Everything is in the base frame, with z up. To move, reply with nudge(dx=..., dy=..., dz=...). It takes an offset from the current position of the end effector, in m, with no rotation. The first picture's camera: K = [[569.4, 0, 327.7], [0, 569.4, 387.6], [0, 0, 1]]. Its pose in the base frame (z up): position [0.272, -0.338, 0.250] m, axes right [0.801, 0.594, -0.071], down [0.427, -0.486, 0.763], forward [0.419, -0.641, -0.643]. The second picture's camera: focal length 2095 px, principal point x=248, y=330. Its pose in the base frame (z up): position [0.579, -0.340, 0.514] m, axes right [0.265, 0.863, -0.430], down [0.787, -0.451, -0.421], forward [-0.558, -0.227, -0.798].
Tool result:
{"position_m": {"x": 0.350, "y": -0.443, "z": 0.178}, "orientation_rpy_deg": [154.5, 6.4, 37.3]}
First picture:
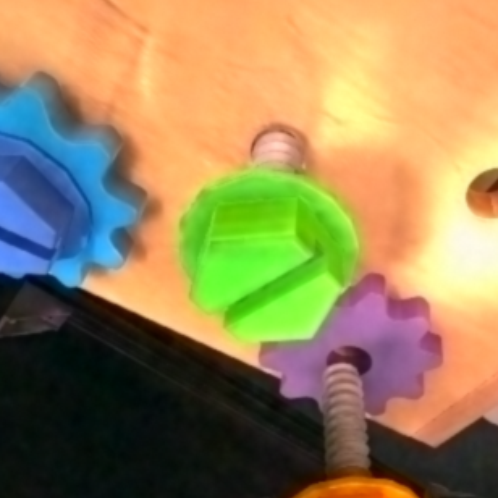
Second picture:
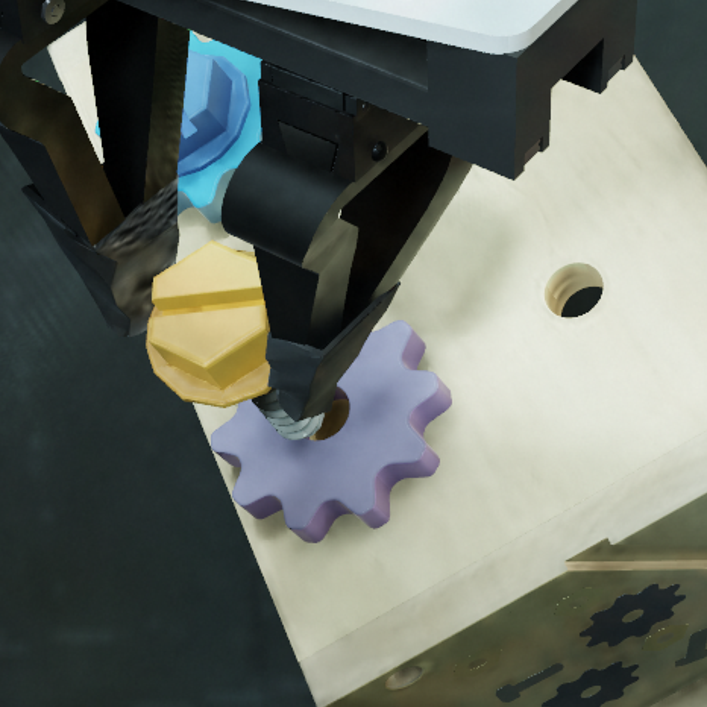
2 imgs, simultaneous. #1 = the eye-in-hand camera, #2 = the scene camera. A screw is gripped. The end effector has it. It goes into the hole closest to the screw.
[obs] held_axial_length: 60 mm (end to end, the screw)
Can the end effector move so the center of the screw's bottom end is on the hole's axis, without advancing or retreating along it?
nudge(dx=0.000, dy=0.004, dz=0.000)
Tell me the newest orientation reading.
[154.5, 6.4, 37.3]
